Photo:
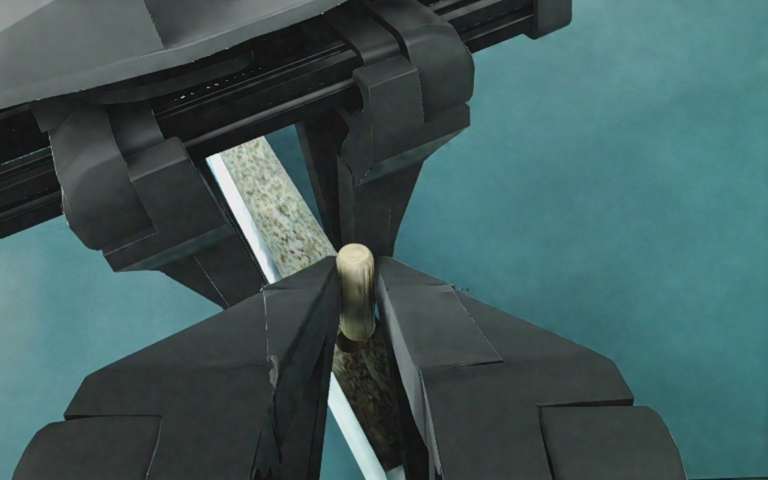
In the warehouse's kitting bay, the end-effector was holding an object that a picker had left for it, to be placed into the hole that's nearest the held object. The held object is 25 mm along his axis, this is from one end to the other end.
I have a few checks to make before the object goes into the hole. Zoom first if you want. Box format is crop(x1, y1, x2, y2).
crop(280, 230, 430, 380)
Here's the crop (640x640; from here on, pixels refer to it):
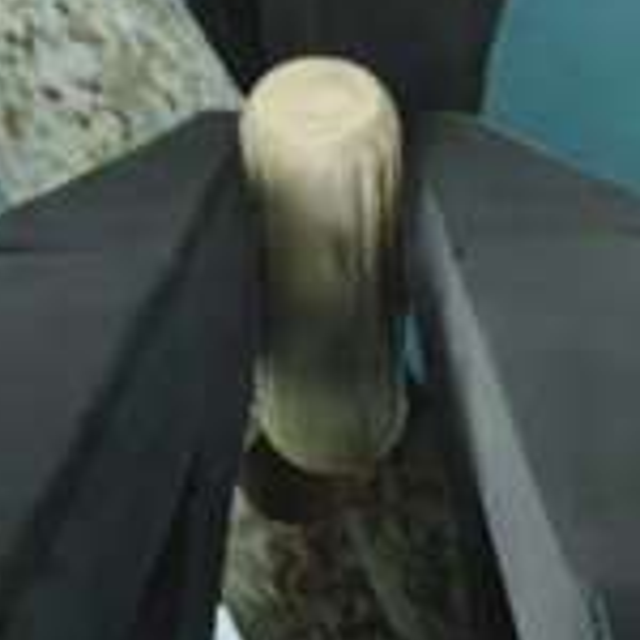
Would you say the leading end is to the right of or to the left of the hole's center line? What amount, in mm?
2 mm right
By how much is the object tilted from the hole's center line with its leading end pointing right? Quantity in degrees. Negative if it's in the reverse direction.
-9
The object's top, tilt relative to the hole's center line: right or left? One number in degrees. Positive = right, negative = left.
+9
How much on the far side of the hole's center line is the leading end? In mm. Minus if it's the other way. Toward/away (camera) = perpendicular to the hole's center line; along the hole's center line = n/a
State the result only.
0
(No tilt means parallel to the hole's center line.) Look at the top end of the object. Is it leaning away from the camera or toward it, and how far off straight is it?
Away from the camera, 2 degrees
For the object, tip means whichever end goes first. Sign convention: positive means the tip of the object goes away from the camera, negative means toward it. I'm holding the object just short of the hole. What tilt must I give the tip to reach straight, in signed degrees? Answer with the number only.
2
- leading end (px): [334, 435]
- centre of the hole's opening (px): [308, 461]
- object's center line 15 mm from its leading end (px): [324, 235]
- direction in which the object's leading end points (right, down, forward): [0.01, 0.77, 0.64]
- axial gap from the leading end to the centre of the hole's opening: 1 mm
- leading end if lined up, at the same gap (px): [304, 445]
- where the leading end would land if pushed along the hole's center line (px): [338, 451]
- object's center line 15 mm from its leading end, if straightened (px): [284, 253]
